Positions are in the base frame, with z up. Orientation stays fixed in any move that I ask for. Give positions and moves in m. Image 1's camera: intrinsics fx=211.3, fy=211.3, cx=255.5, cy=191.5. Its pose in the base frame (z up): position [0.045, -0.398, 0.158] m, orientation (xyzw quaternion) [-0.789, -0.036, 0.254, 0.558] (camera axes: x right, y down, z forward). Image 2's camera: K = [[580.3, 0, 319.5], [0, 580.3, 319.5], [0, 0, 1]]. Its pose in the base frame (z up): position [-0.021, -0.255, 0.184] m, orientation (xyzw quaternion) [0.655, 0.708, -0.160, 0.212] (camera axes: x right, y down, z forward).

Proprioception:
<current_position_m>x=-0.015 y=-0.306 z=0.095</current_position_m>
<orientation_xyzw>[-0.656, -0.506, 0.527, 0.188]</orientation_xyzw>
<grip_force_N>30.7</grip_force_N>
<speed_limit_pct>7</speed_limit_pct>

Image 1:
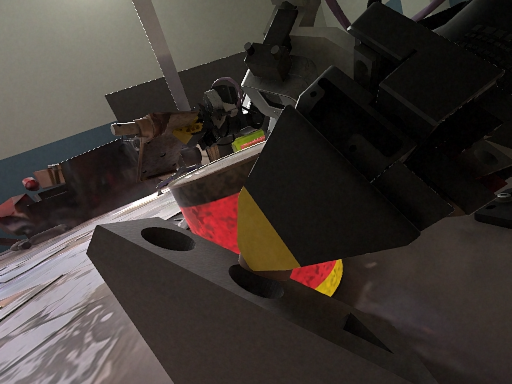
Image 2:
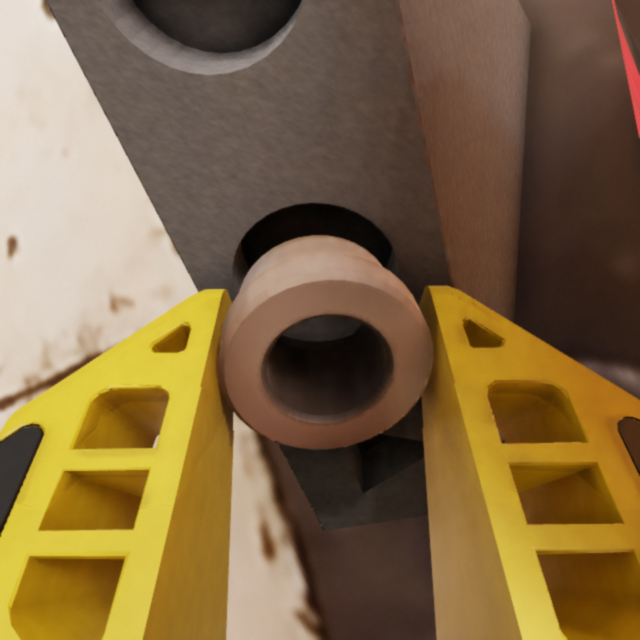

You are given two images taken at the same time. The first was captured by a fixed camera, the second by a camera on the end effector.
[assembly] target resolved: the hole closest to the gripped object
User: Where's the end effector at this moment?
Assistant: x=-0.015 y=-0.306 z=0.095
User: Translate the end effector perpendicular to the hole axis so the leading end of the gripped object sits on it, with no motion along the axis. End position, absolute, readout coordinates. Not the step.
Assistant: x=-0.016 y=-0.306 z=0.096
